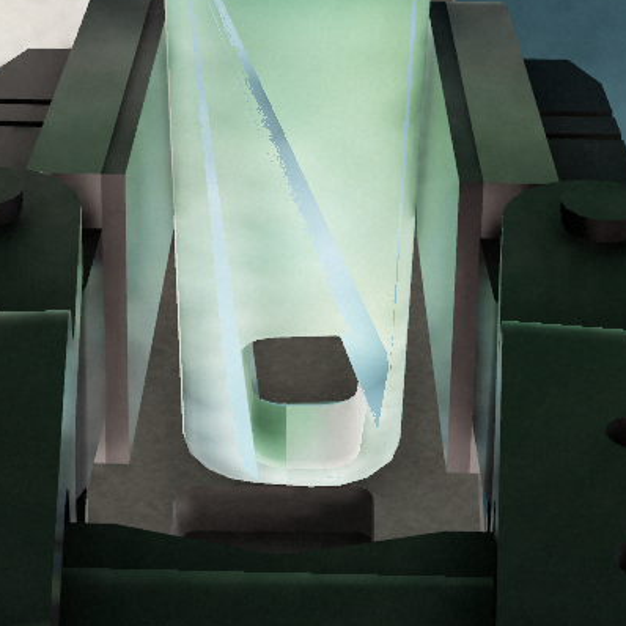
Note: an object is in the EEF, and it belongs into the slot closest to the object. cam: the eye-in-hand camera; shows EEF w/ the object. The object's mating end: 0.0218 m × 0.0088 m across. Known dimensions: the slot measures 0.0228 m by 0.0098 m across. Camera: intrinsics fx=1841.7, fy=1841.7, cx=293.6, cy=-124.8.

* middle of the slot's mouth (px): (272, 527)
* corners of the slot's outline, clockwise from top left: (174, 485), (373, 487), (374, 570), (169, 568)
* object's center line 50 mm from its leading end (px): (300, 140)
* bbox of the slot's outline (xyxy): [169, 485, 374, 570]
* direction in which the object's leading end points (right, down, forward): [-0.01, 0.75, 0.66]
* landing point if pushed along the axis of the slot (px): (298, 540)
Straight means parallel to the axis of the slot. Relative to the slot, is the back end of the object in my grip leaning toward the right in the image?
Yes
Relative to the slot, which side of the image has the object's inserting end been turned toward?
Left
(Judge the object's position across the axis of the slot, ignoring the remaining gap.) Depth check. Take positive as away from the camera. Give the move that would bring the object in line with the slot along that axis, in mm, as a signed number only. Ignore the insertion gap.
+1.8
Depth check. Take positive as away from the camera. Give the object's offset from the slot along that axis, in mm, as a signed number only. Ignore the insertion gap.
-1.8
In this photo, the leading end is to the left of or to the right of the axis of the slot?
right
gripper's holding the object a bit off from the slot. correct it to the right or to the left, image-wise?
to the left
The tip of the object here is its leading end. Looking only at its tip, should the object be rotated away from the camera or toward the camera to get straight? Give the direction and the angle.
Away from the camera, 3°
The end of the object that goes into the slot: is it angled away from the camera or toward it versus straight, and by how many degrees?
Toward the camera, 3°
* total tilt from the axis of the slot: 4 degrees
